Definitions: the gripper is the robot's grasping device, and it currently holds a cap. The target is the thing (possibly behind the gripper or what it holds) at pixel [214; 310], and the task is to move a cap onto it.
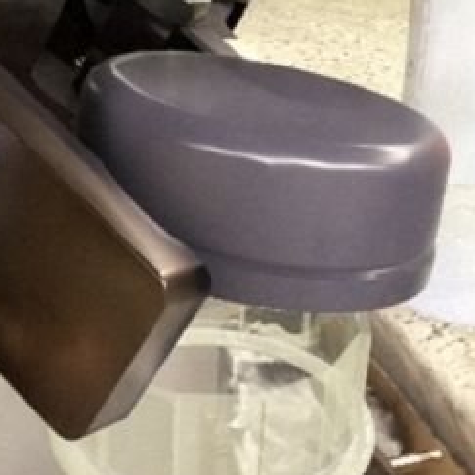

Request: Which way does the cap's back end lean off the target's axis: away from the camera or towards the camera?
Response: Away
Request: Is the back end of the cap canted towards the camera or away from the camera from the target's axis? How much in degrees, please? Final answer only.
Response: 10.3 deg away
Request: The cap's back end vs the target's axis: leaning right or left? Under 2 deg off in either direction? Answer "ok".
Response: Right
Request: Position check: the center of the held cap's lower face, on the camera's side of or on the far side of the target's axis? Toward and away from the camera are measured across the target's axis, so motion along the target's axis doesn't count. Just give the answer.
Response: Far side
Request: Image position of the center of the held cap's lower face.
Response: [246, 237]
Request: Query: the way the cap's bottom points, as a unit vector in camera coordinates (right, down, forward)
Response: [-0.19, 0.90, 0.39]
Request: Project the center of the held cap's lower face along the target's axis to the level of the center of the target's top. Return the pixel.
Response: [243, 300]
